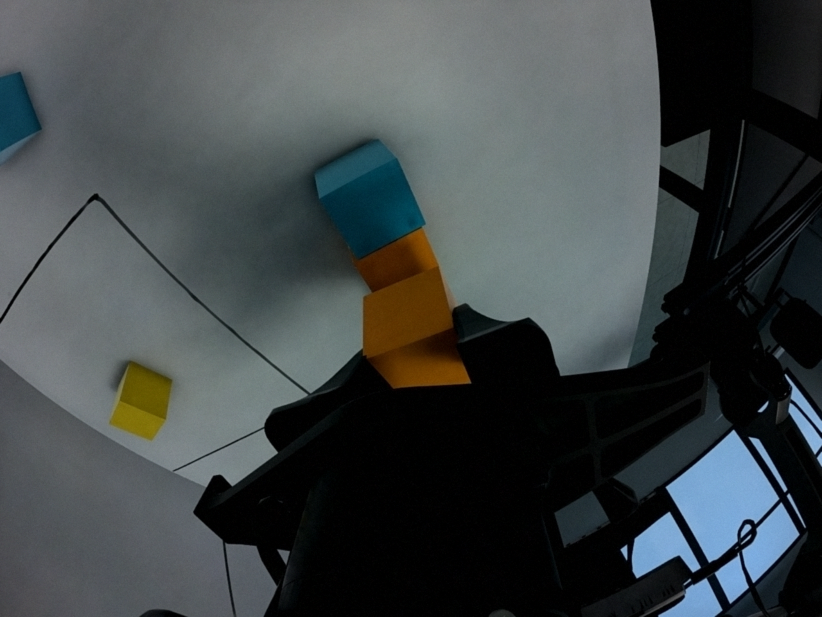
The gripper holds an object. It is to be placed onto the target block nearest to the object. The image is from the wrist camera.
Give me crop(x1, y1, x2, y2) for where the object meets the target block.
crop(270, 170, 520, 420)
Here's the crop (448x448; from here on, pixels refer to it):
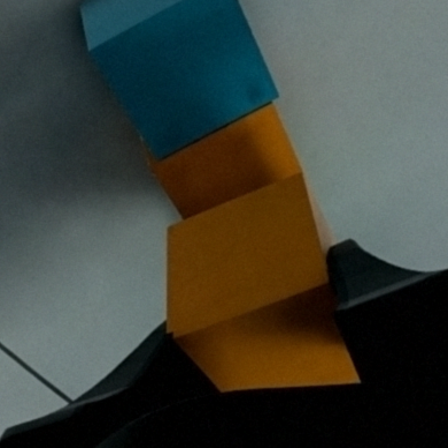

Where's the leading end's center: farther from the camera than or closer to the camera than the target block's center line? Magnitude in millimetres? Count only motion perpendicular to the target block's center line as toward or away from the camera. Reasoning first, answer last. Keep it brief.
Leading end at (262, 247), target block at (236, 182)
Gap along the axis ≈ 23.6 mm
Pushed straight on, it lands at (239, 199)
Its miss has a component of 16.2 px farther from the camera
Scale that way ≈ 2.52 px/mm
Offset = 16.2 / 2.52 = 6.4 mm
Answer: 6.4 mm farther

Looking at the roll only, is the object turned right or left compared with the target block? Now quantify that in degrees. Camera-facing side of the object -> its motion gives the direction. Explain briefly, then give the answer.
Across its leading end, its midline runs from (199, 272) to (327, 222)
Matched to the target block, that would run from (198, 270) to (328, 224)
So it's rolled about 2° left
Answer: 2 deg left

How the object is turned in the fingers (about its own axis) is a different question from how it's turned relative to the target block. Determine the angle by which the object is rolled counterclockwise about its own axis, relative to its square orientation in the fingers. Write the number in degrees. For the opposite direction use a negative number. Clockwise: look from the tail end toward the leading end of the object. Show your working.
Across its leading end, its midline runs from (199, 272) to (327, 222)
Square in the fingers, that would run from (198, 270) to (328, 224)
So it's rolled about 2° counterclockwise
Answer: 2

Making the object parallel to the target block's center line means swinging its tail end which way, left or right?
Right

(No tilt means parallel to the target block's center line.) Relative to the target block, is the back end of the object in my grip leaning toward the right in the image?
No
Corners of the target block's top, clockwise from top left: (148, 166), (273, 101), (314, 197), (205, 254)
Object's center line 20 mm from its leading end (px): (269, 299)
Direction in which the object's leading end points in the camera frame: [-0.09, -0.68, 0.73]
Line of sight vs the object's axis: 44 deg
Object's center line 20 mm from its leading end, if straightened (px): (285, 296)
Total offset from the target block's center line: 6.6 mm
